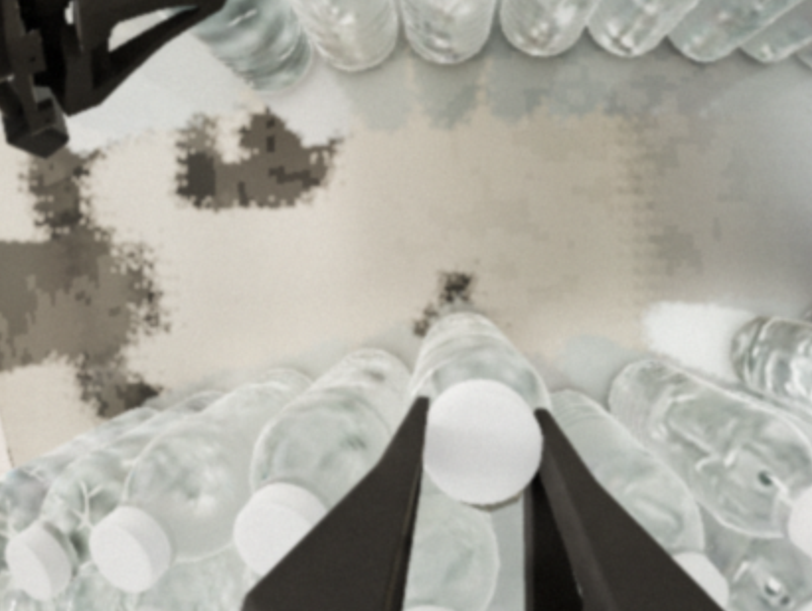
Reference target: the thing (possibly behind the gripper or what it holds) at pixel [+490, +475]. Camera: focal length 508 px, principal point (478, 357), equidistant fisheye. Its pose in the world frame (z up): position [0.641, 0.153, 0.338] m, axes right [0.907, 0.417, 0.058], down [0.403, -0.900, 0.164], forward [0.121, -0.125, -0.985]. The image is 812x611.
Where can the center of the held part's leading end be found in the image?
(479, 433)

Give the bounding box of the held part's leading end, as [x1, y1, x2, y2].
[423, 378, 534, 485]

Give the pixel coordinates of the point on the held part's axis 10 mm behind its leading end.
(482, 445)

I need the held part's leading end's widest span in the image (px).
111 px

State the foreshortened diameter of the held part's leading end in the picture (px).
105 px

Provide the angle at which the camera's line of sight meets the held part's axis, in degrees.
16°

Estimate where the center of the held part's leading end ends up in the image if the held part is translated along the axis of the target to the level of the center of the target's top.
(478, 428)

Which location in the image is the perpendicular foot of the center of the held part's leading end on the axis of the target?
(491, 481)

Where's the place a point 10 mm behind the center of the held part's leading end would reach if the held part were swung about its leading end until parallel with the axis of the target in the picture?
(481, 446)

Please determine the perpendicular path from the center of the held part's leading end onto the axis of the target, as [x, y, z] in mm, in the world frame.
[8.6, -10.9, 0.0]

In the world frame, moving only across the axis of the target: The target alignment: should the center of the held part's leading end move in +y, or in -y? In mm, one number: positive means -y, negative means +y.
11

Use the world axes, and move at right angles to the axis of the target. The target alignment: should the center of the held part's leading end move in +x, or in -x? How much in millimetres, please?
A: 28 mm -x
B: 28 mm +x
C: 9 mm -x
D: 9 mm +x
D

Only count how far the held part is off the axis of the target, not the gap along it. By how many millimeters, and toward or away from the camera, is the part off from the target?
14 mm toward the camera.

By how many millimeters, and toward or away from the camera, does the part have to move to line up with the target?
14 mm away from the camera.

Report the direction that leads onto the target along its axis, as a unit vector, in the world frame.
[0.00, 0.00, -1.00]

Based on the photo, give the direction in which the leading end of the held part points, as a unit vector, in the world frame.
[0.01, -0.04, -1.00]
